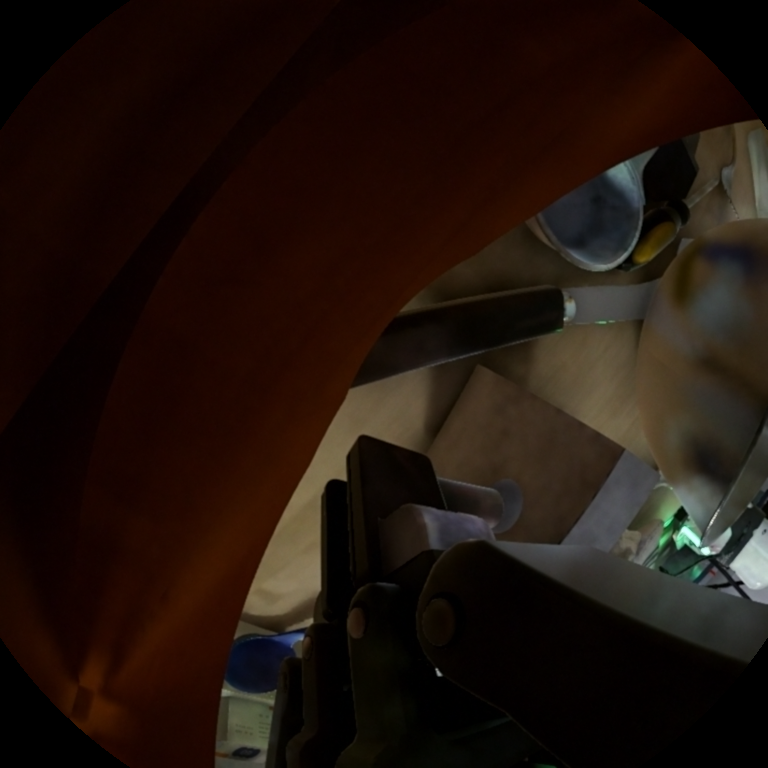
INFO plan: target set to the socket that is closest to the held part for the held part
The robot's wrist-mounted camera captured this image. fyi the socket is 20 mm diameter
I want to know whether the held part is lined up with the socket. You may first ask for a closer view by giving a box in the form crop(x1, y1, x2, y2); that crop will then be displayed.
crop(430, 450, 550, 570)
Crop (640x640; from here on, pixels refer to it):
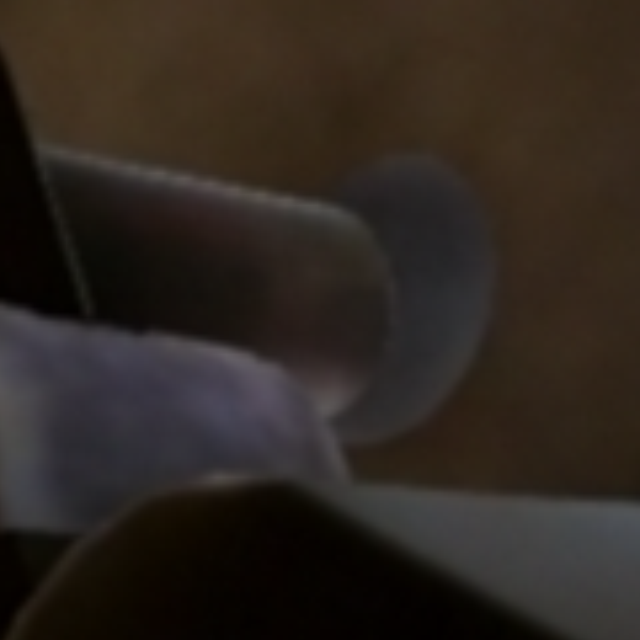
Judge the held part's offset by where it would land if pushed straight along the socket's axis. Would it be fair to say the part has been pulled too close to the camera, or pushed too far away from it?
pulled
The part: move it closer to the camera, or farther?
Farther
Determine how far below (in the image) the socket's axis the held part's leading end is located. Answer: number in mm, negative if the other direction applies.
+2.2
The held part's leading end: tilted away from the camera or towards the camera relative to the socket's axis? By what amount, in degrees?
5.9° away
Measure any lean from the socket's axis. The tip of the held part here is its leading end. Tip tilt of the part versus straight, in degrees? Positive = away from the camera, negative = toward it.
+5.9°
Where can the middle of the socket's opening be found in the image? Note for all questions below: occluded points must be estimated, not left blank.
[378, 297]
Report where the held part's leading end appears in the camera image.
[313, 315]
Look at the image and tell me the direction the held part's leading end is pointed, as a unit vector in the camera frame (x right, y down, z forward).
[0.85, 0.33, 0.42]
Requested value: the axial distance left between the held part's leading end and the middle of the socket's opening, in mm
6.3
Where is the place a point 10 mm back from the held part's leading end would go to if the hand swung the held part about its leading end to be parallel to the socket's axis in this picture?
[198, 285]
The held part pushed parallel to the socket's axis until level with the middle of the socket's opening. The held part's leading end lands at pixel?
[378, 331]
